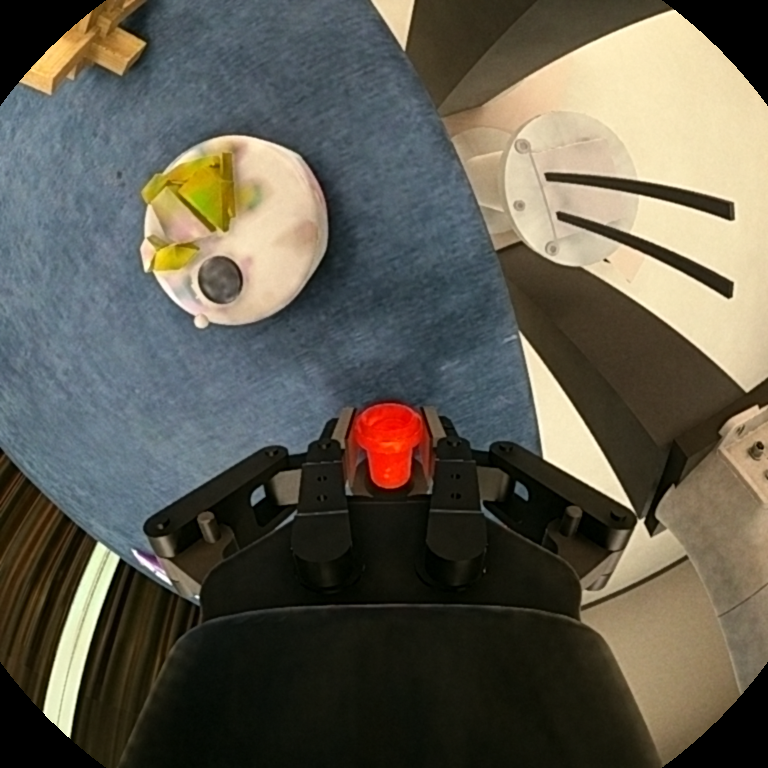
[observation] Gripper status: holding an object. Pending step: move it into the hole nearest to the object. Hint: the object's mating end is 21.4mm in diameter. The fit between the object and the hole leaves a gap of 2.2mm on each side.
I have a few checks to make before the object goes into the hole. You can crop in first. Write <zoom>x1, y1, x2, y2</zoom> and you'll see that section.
<zoom>300, 380, 460, 540</zoom>
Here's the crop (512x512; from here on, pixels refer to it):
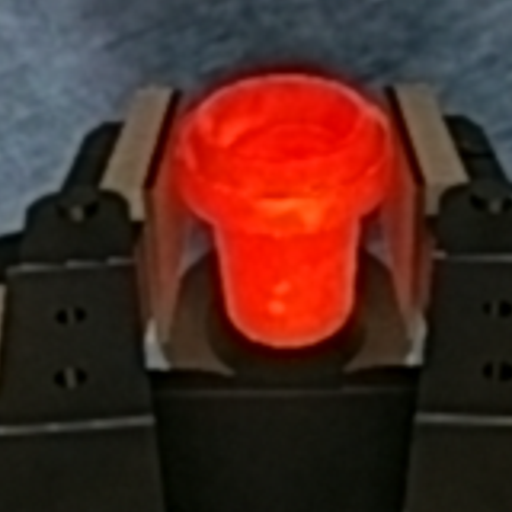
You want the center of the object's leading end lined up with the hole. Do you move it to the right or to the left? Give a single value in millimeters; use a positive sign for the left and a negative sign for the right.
0.6
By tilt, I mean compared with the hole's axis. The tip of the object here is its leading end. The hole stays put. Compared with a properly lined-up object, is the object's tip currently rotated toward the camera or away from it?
The tip is rotated 11° toward the camera.
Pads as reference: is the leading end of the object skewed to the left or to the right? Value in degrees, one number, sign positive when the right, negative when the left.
1
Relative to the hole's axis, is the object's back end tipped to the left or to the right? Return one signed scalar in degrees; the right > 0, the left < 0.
0
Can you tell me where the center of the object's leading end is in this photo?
(289, 311)
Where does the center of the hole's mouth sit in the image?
(286, 321)
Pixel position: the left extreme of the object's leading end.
(229, 312)
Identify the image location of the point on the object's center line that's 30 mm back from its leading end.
(284, 149)
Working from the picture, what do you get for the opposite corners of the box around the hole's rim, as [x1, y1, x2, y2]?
[205, 260, 368, 387]
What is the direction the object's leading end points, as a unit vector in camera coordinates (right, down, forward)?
[0.04, 0.91, 0.41]
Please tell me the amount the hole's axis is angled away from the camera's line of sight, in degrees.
38°
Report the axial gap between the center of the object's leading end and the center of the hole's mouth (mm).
2.1 mm
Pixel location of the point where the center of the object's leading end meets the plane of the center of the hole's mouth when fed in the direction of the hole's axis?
(290, 319)
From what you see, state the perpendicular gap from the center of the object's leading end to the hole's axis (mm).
0.7 mm
